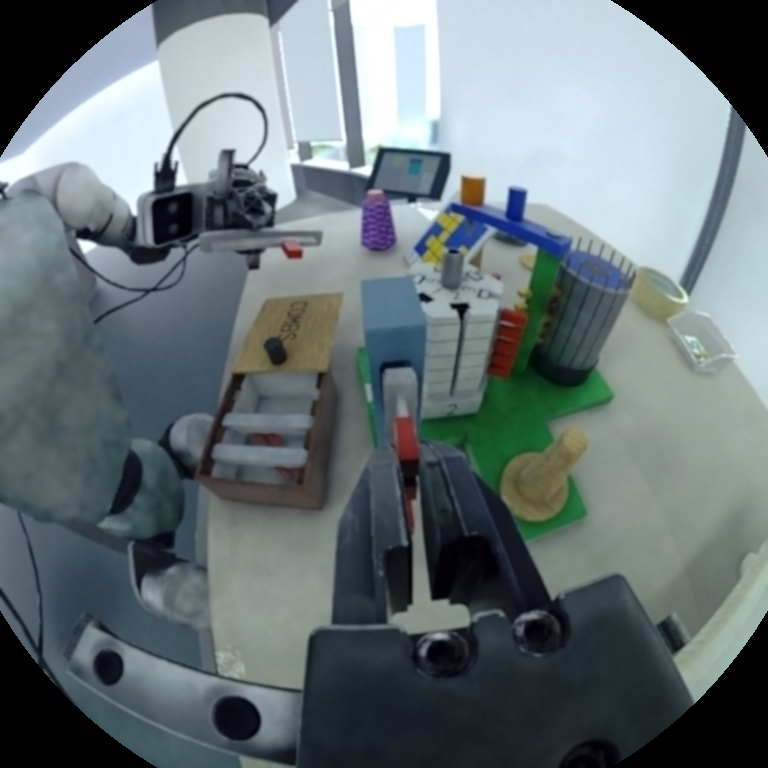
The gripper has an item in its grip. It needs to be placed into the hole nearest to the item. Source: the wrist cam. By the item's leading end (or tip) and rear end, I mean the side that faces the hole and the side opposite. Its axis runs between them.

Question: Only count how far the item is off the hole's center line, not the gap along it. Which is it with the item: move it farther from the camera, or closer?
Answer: Move it farther from the camera, 1.5 mm.

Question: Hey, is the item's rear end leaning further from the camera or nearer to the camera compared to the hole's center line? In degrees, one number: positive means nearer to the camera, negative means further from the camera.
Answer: 14

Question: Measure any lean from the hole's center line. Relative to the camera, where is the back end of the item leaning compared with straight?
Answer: Toward the camera

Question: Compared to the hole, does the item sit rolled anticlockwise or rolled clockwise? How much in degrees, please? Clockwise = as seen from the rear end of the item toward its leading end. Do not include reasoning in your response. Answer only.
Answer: clockwise, 1°

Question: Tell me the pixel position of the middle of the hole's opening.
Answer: [397, 422]

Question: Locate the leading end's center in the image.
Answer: [399, 444]

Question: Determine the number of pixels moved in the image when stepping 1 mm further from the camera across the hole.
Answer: 1.1

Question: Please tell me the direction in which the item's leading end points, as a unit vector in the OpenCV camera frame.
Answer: [-0.05, -0.58, 0.81]

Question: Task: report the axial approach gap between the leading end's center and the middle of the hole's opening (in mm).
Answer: 12.6 mm

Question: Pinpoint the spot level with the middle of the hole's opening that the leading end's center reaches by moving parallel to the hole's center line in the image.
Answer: [396, 420]
